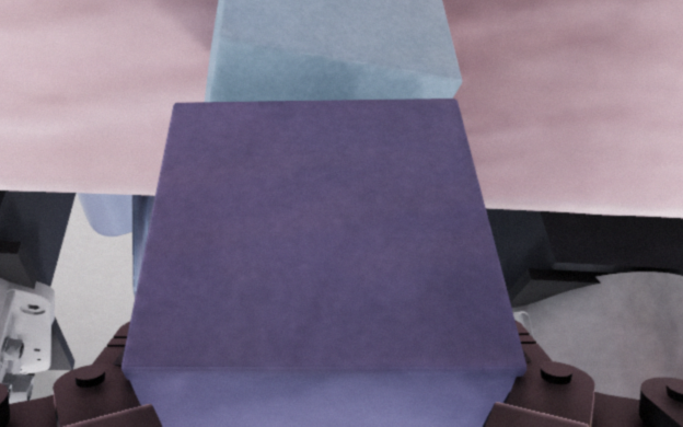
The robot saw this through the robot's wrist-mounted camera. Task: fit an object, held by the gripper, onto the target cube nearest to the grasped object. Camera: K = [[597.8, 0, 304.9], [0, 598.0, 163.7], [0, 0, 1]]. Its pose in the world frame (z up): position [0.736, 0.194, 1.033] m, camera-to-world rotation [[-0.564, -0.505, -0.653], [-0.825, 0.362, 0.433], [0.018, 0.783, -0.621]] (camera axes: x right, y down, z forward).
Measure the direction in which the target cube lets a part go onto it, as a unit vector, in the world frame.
[0.00, 0.00, -1.00]
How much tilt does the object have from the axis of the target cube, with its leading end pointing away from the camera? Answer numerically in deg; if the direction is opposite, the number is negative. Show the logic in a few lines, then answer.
Leading end at [316, 190]
50 mm back along its center line: [318, 352]
If it were straight, that would be at [322, 360]
The difference has a component of 6.8 px towards the camera
At about 1.56 px/mm, that's 6.8 / 1.56 = 4.4 mm
Its rear end leans asin(4.4 / 50) = 5° that way, so its leading end points away from the camera
So: +5
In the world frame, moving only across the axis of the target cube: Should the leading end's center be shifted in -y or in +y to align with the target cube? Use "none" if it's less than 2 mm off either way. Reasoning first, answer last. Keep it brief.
Move right ≈ 0.3 mm, along [-0.53, -0.85, 0.00]
Move away from the camera ≈ 0.0 mm, along [-0.85, 0.53, 0.00]
y: 0.3 × -0.85 + 0.0 × 0.53 = -0.3 mm
So: none
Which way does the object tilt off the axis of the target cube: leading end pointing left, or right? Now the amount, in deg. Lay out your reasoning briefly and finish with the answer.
Leading end at [316, 190]
50 mm back along its center line: [318, 352]
If it were straight, that would be at [322, 360]
The difference has a component of 3.4 px left
At about 4.22 px/mm, that's 3.4 / 4.22 = 0.8 mm
Its rear end leans asin(0.8 / 50) = 1° that way, so its leading end points right
So: right, 1 deg
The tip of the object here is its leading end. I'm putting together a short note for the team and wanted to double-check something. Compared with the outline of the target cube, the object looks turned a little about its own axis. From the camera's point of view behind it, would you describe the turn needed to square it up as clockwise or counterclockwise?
Clockwise
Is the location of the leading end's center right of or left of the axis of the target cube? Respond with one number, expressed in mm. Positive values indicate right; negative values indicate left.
-0.3
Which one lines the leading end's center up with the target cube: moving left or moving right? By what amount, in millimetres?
right, 0.3 mm
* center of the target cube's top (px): [315, 142]
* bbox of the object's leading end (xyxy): [173, 95, 457, 260]
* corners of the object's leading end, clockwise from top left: [173, 100], [457, 95], [423, 258], [211, 260]
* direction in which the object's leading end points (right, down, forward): [0.00, -0.73, 0.69]
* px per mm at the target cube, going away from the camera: 2.1
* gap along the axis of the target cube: 18.7 mm
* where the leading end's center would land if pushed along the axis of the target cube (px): [314, 141]
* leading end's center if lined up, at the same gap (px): [316, 190]
